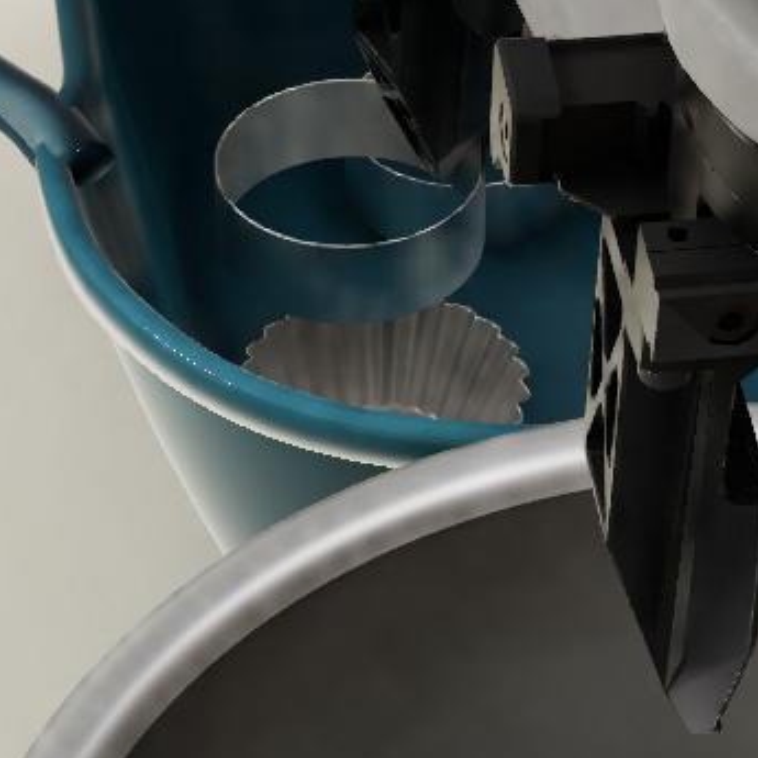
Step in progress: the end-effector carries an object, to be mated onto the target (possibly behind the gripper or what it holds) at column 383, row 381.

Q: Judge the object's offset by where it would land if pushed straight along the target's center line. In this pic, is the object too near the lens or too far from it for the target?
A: Too far
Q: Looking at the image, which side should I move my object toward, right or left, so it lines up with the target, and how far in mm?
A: Right, 5.7 mm
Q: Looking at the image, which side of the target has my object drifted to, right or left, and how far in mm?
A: Left, 5.7 mm
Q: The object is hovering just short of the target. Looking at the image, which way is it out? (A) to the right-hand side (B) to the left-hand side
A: B
